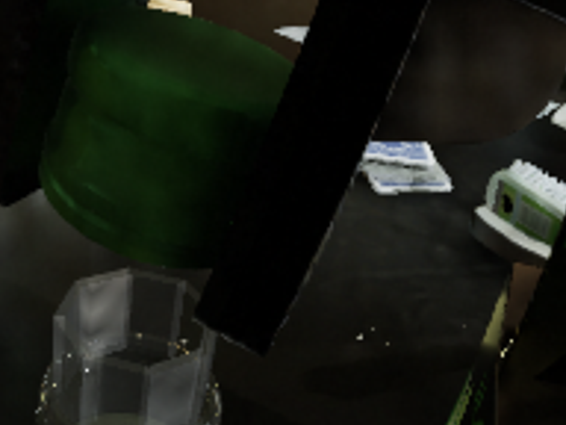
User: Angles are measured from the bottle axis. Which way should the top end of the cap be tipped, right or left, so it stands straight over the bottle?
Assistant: It should be tipped left.
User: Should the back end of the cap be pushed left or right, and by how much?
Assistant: Left, 11.7°
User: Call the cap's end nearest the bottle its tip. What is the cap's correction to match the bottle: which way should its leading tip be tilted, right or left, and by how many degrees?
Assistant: Right, 11.7 degrees
